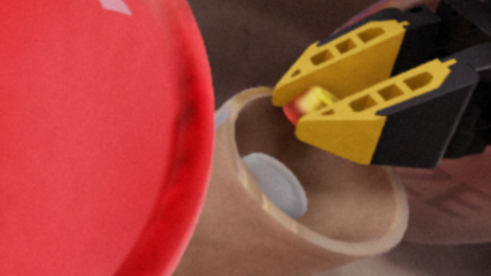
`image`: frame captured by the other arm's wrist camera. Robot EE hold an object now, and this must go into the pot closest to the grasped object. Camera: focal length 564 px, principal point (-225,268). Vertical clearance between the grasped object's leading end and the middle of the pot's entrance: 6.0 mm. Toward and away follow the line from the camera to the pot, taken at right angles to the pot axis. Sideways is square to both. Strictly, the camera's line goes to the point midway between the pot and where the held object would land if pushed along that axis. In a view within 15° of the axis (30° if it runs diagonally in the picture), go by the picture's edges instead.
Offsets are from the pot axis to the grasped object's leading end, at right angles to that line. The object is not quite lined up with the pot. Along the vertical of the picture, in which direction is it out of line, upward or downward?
Upward
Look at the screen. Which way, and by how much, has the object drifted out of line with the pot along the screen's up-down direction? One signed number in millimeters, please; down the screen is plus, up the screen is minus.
-27.0 mm
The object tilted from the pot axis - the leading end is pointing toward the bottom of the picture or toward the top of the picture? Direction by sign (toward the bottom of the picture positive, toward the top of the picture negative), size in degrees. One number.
2
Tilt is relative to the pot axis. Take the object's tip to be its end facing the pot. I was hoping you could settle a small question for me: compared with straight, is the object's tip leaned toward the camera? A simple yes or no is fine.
Yes
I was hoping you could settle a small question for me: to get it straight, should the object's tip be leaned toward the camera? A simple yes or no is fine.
No
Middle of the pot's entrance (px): (316,164)
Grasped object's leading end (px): (302,121)
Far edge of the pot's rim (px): (361,136)
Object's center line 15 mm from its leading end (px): (328,104)
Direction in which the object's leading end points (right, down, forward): [-0.33, 0.50, 0.80]
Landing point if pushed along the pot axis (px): (293,127)
